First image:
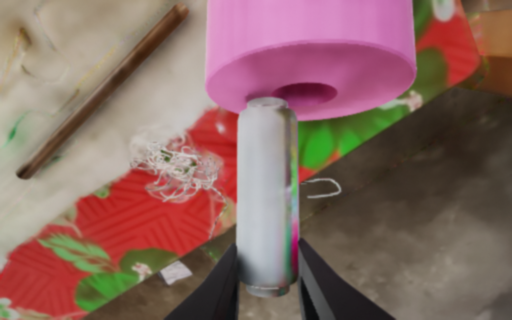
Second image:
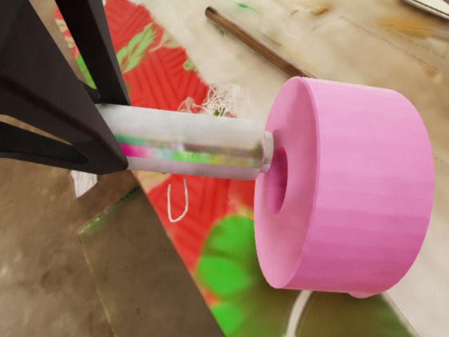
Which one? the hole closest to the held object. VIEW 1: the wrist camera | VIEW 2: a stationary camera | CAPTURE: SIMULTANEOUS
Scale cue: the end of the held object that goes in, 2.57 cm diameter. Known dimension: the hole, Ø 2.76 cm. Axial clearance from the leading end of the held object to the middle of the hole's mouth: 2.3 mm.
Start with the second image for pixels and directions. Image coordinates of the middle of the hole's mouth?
[276, 180]

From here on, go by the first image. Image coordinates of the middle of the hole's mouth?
[303, 95]

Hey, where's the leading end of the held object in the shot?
[267, 104]

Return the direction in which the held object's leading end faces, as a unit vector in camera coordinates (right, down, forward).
[0.00, -0.99, 0.10]

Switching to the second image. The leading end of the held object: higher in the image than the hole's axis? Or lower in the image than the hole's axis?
higher

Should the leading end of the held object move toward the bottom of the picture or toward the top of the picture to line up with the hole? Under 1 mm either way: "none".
down

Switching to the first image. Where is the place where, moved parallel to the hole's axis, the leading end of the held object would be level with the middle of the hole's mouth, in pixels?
[267, 99]

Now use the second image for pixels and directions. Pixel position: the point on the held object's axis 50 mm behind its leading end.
[149, 140]

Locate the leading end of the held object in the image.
[267, 152]

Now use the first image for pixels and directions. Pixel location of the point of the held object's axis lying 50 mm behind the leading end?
[267, 221]

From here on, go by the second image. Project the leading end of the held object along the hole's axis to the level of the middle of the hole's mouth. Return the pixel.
[273, 153]

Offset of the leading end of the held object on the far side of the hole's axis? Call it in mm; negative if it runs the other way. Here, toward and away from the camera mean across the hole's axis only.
+10.6

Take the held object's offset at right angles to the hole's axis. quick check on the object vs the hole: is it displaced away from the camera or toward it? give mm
away from the camera, 10.6 mm

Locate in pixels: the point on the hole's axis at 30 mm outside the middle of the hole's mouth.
[202, 172]

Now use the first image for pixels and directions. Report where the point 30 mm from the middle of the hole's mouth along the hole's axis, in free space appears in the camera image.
[304, 167]
